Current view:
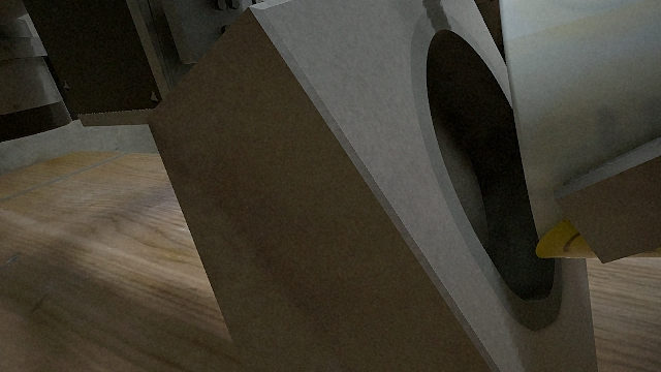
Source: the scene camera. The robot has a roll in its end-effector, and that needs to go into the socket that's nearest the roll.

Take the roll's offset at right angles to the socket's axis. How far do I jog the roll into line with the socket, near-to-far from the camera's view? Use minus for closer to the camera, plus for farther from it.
-1.6 mm

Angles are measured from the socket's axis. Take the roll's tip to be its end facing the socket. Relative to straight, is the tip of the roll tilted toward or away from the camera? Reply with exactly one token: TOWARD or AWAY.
TOWARD

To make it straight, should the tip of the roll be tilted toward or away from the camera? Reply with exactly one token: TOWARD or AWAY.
AWAY

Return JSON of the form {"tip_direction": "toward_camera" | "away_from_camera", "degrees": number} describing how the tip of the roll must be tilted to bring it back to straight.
{"tip_direction": "away_from_camera", "degrees": 9}

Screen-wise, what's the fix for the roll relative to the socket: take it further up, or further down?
Take it further down on the screen.

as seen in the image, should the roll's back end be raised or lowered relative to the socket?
it should be raised.
